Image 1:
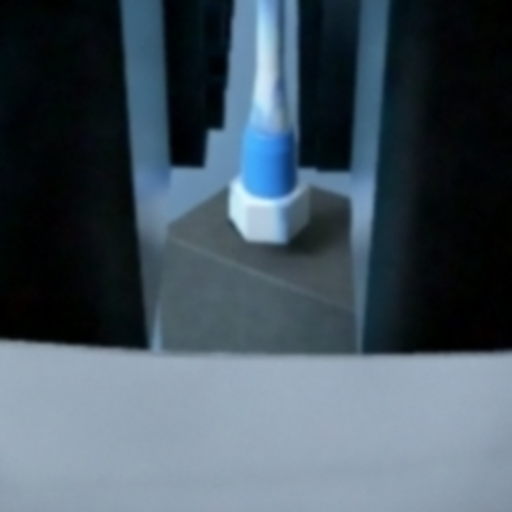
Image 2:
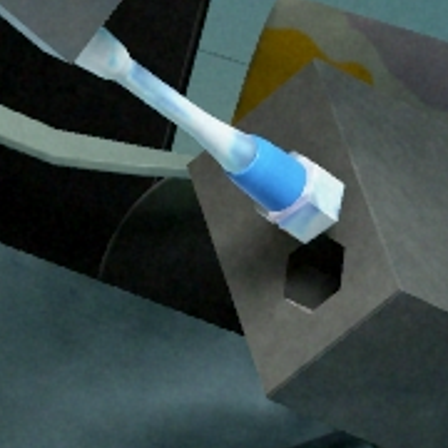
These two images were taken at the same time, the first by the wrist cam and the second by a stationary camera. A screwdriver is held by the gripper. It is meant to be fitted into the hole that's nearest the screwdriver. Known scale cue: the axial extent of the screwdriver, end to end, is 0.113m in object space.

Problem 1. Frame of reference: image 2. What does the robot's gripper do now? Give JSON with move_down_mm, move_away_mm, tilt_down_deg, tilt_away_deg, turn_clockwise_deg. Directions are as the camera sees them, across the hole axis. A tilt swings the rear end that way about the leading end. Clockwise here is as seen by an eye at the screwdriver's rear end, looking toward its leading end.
{"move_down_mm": 6.9, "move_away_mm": -0.2, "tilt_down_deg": 8, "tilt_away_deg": 0, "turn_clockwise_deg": 0}
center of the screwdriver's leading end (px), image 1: (269, 222)
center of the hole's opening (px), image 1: (267, 223)
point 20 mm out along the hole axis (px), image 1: (269, 83)
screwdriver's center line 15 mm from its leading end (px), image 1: (270, 121)
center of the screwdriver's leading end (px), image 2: (314, 207)
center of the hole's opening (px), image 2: (314, 272)
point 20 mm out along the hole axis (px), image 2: (201, 220)
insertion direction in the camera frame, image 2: [0.68, 0.30, 0.67]
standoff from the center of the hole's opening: 0.004 m
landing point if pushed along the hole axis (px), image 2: (337, 219)
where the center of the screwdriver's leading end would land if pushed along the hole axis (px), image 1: (268, 251)
